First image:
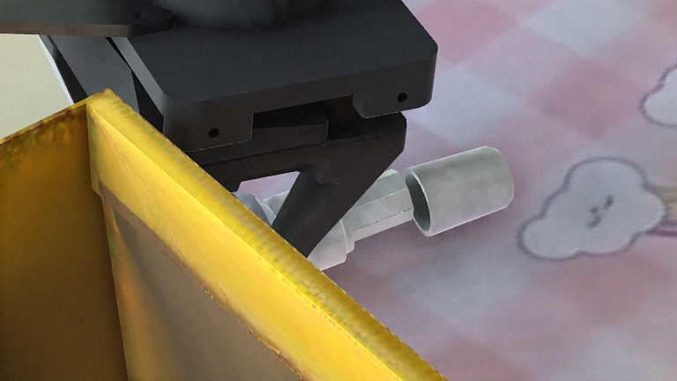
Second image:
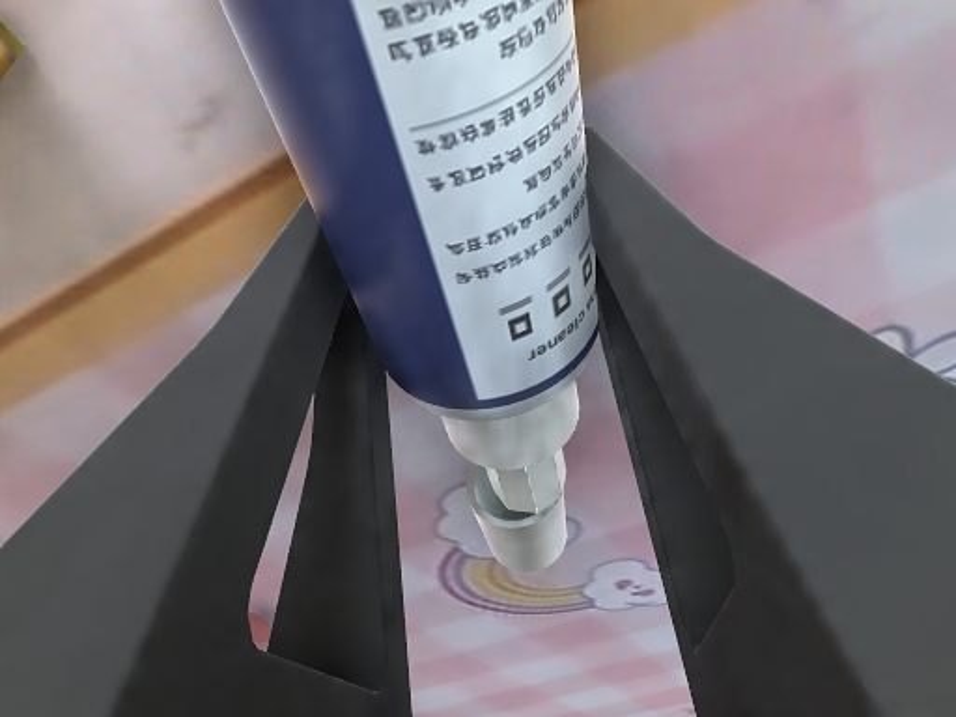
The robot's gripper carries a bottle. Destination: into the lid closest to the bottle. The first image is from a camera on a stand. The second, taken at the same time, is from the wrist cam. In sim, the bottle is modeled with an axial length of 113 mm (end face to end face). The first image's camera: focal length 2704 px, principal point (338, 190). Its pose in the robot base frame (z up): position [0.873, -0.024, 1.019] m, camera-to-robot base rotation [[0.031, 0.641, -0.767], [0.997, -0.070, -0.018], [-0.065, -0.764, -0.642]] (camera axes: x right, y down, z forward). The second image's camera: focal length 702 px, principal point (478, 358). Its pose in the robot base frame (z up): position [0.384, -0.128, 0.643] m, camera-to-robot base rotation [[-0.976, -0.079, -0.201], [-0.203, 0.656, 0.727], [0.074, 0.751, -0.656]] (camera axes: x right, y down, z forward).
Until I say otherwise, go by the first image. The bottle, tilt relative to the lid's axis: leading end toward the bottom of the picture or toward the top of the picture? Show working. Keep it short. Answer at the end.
Leading end at (402, 194)
10 mm back along its center line: (366, 207)
If it were straight, that would be at (366, 205)
The difference has a component of 1.4 px toward the bottom of the picture
At about 3.94 px/mm, that's 1.4 / 3.94 = 0.4 mm
Its back end leans asin(0.4 / 10) = 2° that way, so its leading end points toward the top of the picture
Answer: Up

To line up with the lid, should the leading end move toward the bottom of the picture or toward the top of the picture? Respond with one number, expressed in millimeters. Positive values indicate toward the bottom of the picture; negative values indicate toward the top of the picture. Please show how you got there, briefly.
Leading end at (402, 194), lid at (417, 202)
Gap along the axis ≈ 2.9 mm
Pushed straight in, it lands at (412, 190)
Its miss has a component of 12.8 px toward the top of the picture
Scale that way ≈ 3.93 px/mm
Offset = 12.8 / 3.93 = 3.3 mm
Answer: 3.3

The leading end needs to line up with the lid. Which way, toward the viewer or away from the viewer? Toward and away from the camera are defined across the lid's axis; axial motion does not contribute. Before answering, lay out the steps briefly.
The first image: leading end at (402, 194), lid at (417, 202)
The second image: leading end at (529, 480), lid at (514, 483)
Let g be the gap along the axis, d the offset away from the first image's camera, and s the offset downward in the first image
s ≈ -3.2 mm
In the first image it looks 3.1 mm out along the axis: 0.96 g + 0.29 d = 3.1
In the second image it looks 3.0 mm across the axis (right is positive): 0.81 d - 0.59 s = 3.0
Solving: g = 2.8 mm, d = 1.4 mm
Answer: Toward
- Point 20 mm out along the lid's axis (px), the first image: (345, 226)
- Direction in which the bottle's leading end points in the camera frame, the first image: [0.91, -0.33, 0.26]
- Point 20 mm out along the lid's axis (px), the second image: (498, 424)
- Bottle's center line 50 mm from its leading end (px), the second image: (477, 283)
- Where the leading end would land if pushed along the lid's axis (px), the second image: (531, 488)
